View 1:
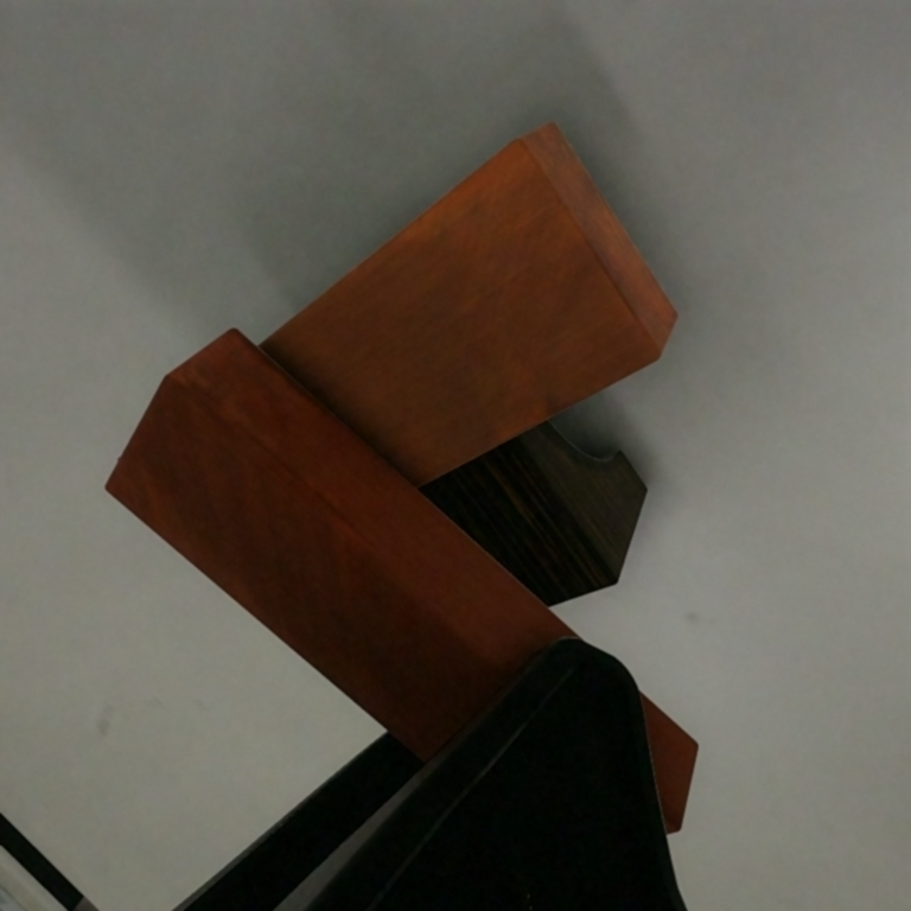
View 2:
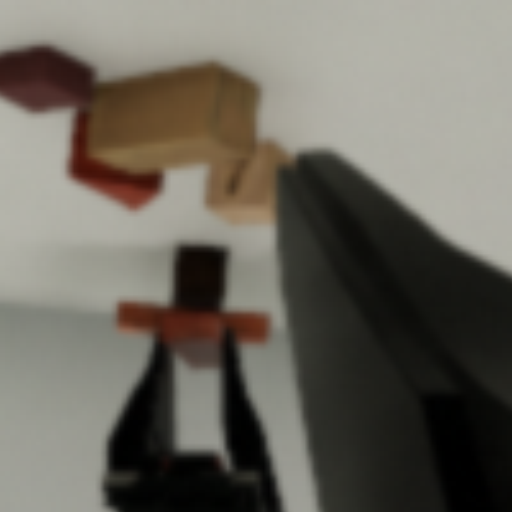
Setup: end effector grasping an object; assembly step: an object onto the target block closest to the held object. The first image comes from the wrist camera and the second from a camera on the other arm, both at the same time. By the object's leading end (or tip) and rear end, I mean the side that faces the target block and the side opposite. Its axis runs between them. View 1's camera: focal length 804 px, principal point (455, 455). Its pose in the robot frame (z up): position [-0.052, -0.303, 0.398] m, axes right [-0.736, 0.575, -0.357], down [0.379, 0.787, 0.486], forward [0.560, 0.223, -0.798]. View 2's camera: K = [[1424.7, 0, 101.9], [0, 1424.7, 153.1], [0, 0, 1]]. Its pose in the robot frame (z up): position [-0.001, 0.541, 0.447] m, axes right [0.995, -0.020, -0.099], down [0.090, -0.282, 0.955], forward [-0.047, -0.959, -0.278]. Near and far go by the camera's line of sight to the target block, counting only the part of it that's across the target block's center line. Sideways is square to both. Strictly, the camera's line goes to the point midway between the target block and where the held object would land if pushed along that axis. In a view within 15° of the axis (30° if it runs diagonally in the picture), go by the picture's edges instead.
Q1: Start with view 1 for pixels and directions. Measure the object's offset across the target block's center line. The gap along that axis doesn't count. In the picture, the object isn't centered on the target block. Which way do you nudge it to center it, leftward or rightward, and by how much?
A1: Rightward, 5 mm
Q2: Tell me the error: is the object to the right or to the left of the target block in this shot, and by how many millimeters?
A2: To the left, 5 millimeters
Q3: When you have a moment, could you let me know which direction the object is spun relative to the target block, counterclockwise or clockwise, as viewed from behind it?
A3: Counterclockwise
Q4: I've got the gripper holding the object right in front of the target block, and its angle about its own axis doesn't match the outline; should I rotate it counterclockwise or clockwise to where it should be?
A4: Rotate it 13° clockwise.
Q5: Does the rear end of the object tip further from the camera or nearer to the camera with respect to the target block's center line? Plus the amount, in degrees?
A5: 6° further
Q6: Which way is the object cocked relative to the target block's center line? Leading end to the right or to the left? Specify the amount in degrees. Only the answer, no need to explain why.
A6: 0°
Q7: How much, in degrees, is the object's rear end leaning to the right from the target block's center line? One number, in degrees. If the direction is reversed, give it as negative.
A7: 0
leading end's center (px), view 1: (423, 582)
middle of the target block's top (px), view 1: (489, 535)
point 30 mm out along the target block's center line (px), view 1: (416, 661)
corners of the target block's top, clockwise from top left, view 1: (365, 486), (500, 415), (621, 586), (479, 634)
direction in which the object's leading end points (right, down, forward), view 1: [0.40, -0.55, 0.73]
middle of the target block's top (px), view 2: (197, 301)
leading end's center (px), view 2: (201, 329)
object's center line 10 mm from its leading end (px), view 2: (202, 347)
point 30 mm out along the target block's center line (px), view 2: (193, 353)
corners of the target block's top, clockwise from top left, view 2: (172, 293), (225, 298), (222, 309), (170, 304)
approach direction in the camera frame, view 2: [0.10, -0.96, 0.28]
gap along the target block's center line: 15 mm
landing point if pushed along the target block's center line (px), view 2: (204, 303)
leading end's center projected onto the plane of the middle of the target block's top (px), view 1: (459, 526)
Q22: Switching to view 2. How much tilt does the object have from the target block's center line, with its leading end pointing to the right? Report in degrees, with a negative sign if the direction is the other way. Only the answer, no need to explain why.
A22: -5
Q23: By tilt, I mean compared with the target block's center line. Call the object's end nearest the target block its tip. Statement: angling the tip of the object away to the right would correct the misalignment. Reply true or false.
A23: true
